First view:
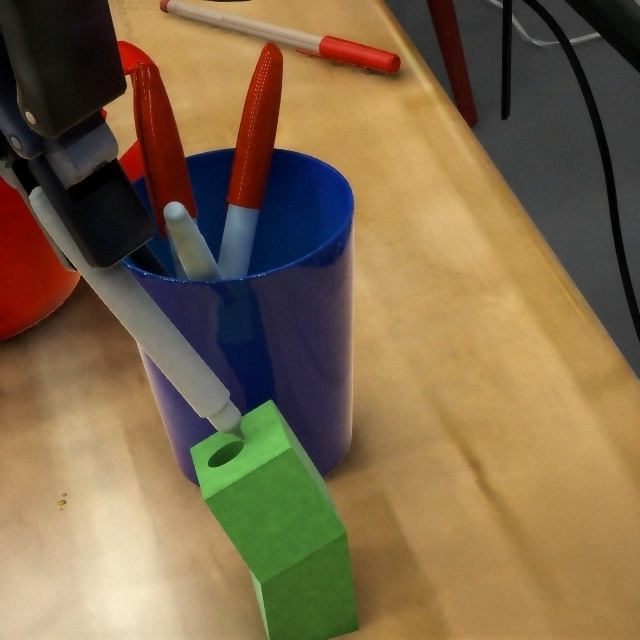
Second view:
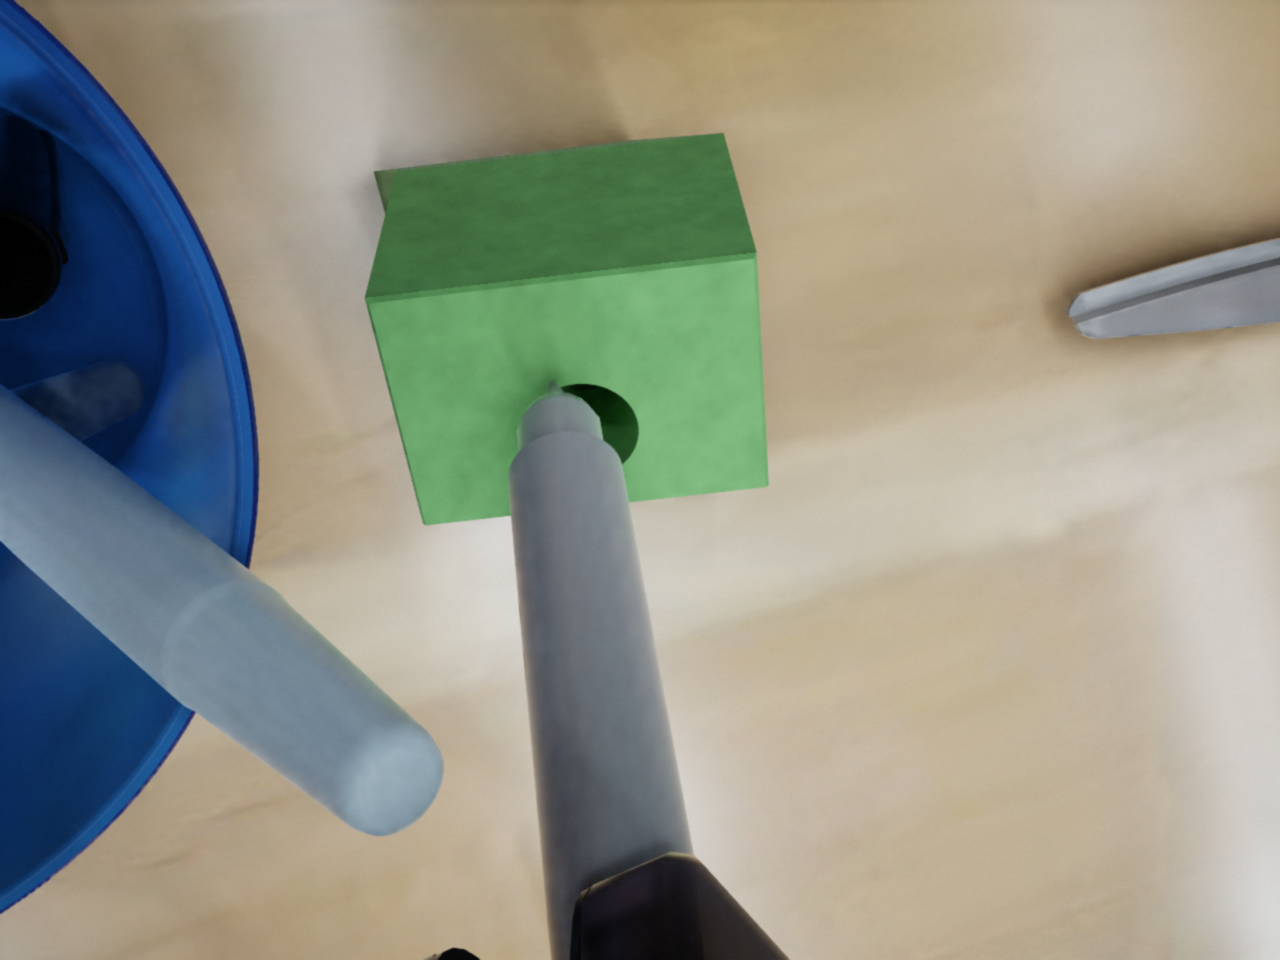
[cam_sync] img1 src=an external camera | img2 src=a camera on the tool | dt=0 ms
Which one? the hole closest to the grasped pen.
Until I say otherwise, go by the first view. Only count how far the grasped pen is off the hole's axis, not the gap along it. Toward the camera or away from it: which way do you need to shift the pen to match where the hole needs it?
Toward

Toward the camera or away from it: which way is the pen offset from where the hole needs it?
Away

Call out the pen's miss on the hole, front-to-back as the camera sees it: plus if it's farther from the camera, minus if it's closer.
+1.6 mm

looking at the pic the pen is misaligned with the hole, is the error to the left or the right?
to the right

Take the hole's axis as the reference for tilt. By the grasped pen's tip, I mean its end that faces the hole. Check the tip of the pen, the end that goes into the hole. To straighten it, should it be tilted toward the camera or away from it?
Toward the camera

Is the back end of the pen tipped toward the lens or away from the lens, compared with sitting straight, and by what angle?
Toward the lens, 4°

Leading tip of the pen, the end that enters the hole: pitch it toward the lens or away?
Toward the lens

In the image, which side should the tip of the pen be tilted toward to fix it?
Left

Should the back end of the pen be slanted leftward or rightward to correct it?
It should be slanted rightward.
